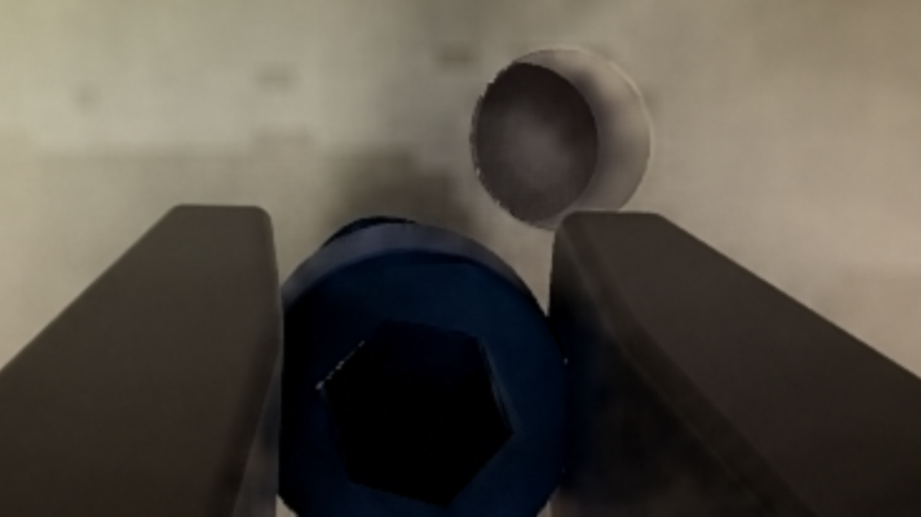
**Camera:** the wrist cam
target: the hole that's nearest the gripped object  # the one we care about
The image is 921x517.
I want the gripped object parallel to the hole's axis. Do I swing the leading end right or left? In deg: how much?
3° left
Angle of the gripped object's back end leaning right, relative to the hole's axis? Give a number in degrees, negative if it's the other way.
-3
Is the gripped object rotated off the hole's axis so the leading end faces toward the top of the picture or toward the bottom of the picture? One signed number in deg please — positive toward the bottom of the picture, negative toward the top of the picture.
-6
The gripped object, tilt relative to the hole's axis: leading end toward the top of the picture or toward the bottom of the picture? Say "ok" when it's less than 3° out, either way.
up
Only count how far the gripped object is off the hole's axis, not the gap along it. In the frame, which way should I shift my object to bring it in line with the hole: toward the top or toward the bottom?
top
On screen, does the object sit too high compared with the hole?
No
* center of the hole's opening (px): (560, 139)
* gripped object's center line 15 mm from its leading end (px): (398, 350)
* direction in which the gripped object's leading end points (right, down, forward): [0.04, 0.03, 1.00]
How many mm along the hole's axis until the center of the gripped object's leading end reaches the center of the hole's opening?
Hard to tell when looking along the axis: probably 0 to 9 mm. A side view would settle it.
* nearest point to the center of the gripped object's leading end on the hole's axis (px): (566, 138)
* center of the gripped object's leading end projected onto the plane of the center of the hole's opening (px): (380, 294)
